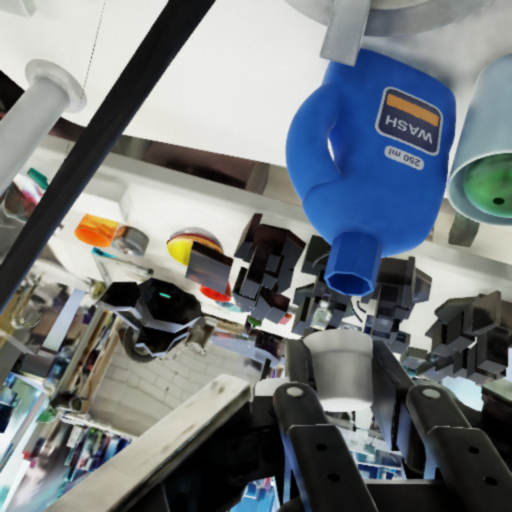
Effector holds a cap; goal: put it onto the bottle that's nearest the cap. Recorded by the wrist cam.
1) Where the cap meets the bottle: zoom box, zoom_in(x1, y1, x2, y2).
zoom_in(230, 230, 440, 440)
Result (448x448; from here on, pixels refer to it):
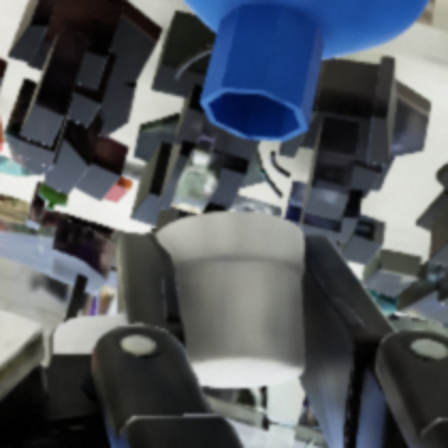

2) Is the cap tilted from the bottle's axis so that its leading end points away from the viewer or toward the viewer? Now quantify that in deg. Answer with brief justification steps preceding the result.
If it were straight, the cap would be seen about 70° from end-on
It's seen about 70° from end-on
Its back end leans 70 - 70 = 0°
Answer: 0°

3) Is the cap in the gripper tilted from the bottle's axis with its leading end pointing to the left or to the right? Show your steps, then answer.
Leading end at (227, 238)
20 mm back along its center line: (236, 355)
If it were straight, that would be at (202, 351)
The difference has a component of 33.6 px to the right
At about 6.33 px/mm, that's 33.6 / 6.33 = 5.3 mm
Its back end leans asin(5.3 / 20) = 15° that way, so its leading end points to the left
Answer: left
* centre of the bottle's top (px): (253, 115)
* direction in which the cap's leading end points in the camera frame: [0.03, -0.85, 0.52]
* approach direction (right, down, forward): [0.29, -0.83, 0.47]
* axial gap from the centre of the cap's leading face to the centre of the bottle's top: 24.5 mm
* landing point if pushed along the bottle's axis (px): (254, 116)
